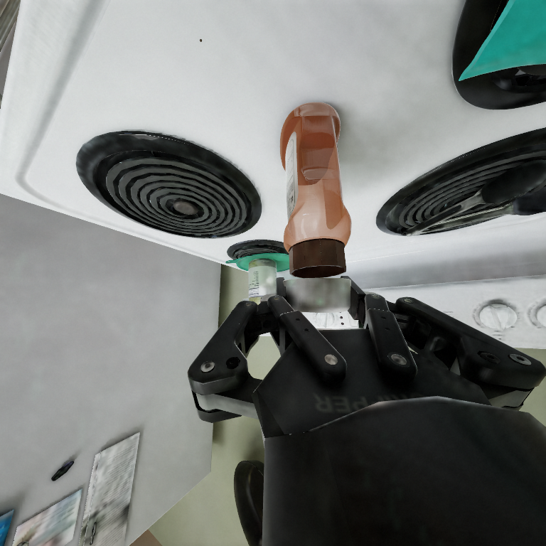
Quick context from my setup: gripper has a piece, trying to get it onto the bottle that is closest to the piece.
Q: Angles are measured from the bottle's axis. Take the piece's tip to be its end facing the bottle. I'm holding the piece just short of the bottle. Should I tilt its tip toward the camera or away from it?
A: Away from the camera.
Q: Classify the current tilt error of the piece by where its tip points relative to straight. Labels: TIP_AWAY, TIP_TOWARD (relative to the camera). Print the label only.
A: TIP_TOWARD
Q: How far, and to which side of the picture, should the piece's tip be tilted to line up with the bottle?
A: 2.0° to the left
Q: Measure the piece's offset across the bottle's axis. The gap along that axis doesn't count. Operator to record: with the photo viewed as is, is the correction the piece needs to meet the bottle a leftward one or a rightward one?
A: Rightward
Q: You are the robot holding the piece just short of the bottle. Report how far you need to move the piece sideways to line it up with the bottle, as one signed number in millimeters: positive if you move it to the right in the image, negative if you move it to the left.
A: +2 mm
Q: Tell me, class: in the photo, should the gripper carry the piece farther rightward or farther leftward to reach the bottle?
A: It should carry it farther rightward.
